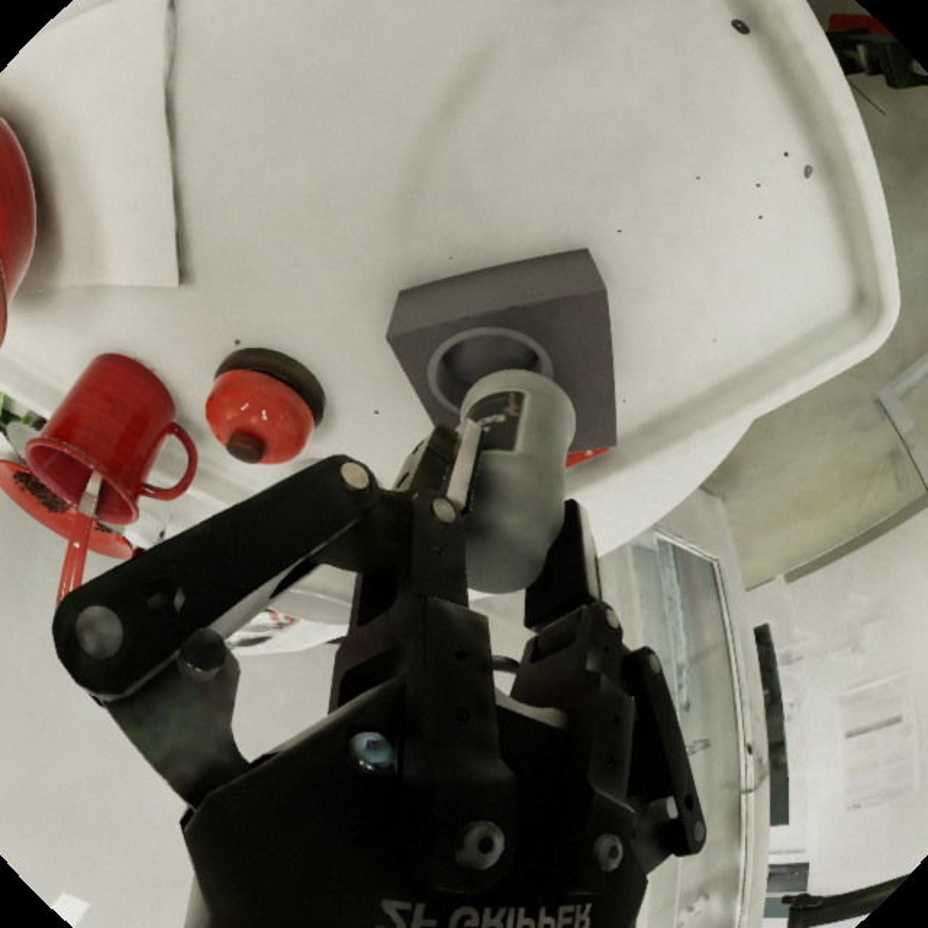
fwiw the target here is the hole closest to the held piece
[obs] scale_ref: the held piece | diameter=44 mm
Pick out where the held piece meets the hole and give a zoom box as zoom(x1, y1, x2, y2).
zoom(240, 260, 710, 730)
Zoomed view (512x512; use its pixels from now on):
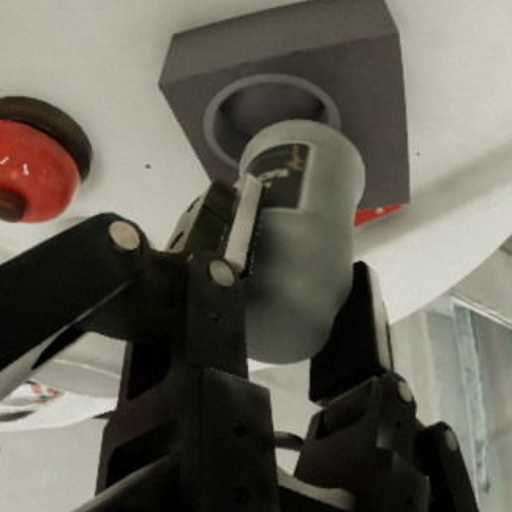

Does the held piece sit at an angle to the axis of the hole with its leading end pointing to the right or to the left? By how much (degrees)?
Right, 9 degrees

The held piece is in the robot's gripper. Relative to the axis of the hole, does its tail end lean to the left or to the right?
Left

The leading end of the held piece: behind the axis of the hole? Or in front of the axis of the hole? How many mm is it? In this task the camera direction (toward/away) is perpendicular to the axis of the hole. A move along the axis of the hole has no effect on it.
Behind, 3.1 mm

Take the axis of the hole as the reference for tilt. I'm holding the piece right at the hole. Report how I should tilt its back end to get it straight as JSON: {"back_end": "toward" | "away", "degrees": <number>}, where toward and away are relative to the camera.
{"back_end": "away", "degrees": 15}

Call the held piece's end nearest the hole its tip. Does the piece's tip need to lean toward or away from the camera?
It needs to lean toward the camera.

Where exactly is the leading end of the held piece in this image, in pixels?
[302, 174]

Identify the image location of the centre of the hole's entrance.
[272, 129]

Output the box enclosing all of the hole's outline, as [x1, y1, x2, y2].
[212, 81, 331, 170]

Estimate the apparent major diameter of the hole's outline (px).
119 px

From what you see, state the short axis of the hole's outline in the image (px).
88 px

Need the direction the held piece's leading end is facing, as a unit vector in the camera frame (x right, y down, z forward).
[0.21, -0.63, 0.75]

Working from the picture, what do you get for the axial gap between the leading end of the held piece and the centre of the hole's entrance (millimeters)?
20.6 mm

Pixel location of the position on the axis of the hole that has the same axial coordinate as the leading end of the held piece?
[272, 169]

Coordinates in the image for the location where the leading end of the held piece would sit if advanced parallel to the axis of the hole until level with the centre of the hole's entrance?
[299, 134]

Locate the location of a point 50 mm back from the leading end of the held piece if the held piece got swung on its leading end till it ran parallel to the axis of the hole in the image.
[308, 303]
